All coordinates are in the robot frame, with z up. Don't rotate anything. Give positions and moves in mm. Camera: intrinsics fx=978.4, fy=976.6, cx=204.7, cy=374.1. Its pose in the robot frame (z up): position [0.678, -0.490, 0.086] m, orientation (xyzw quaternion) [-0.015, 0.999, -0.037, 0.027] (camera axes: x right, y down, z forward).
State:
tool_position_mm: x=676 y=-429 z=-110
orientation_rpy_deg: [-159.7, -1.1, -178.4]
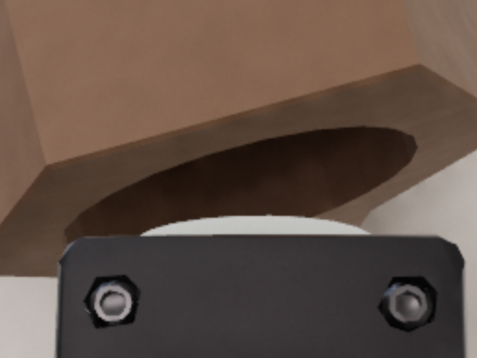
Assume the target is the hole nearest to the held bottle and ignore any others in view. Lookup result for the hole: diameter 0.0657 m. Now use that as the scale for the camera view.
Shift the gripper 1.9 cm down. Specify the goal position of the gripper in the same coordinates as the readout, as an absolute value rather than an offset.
x=676 y=-429 z=-129
